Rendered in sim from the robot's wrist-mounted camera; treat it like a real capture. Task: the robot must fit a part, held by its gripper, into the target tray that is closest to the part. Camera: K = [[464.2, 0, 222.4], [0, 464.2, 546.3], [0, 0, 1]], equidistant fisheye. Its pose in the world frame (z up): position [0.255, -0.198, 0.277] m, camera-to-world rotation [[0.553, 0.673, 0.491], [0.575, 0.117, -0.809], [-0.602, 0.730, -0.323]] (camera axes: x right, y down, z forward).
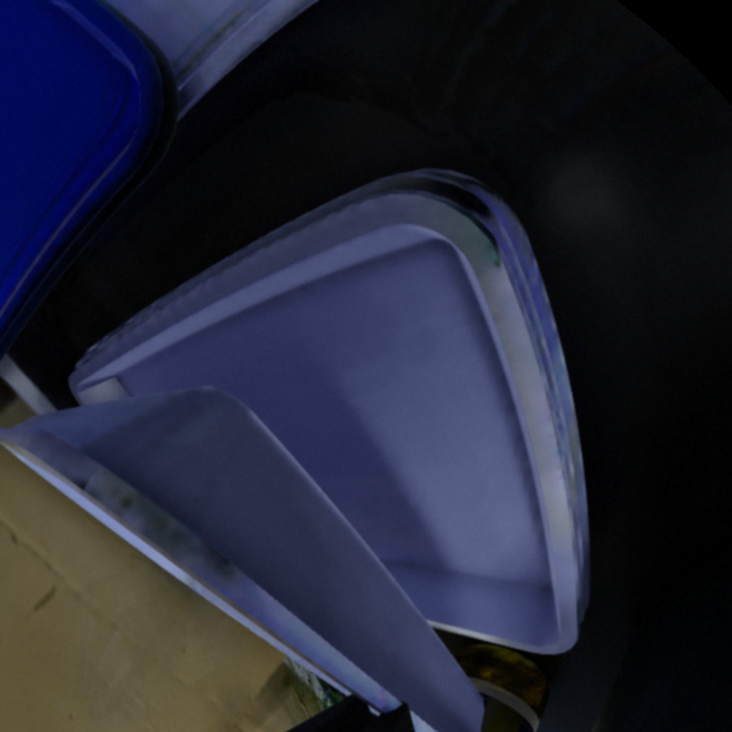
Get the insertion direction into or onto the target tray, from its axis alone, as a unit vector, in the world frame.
[0.00, 0.00, -1.00]
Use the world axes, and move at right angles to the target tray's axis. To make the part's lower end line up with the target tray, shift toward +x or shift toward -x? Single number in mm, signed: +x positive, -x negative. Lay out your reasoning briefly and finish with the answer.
Move to the right ≈ 14.8 mm, along [0.86, 0.50, 0.00]
Move away from the viewer ≈ -3.0 mm, along [0.50, -0.86, 0.00]
x: 14.8 × 0.86 + -3.0 × 0.5 = 11.2 mm
=> 11.2
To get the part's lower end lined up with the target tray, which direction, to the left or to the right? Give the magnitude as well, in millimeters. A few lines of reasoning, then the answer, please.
Leading end at (211, 525), target tray at (279, 487)
Gap along the axis ≈ 41.0 mm
Pushed straight in, it lands at (256, 472)
Its miss has a component of 27.0 px to the left
Scale that way ≈ 1.82 px/mm
Offset = 27.0 / 1.82 = 14.8 mm
=> 14.8 mm right
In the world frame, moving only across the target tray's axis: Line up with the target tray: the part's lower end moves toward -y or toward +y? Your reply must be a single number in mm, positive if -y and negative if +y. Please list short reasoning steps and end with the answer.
Move to the right ≈ 14.8 mm, along [0.86, 0.50, 0.00]
Move away from the viewer ≈ -3.0 mm, along [0.50, -0.86, 0.00]
y: 14.8 × 0.5 + -3.0 × -0.86 = 10.0 mm
=> -10.0
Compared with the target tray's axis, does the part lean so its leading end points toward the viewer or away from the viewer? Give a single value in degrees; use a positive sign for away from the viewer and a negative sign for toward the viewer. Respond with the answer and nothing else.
-12
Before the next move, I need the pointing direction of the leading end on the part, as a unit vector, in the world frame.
[-0.16, 0.15, -0.98]
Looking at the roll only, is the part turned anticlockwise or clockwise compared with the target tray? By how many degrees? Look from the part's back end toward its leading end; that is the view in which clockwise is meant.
1° clockwise
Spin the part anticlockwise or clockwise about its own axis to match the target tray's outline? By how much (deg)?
1° anticlockwise
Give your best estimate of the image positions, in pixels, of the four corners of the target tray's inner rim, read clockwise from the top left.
(76, 387), (448, 210), (561, 652), (228, 568)
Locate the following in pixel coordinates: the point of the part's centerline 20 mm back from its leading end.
(188, 556)
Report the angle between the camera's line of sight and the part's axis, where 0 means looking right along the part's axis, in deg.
82
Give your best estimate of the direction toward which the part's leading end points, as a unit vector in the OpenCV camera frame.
[0.58, -0.81, 0.12]
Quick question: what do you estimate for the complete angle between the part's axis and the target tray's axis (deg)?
13
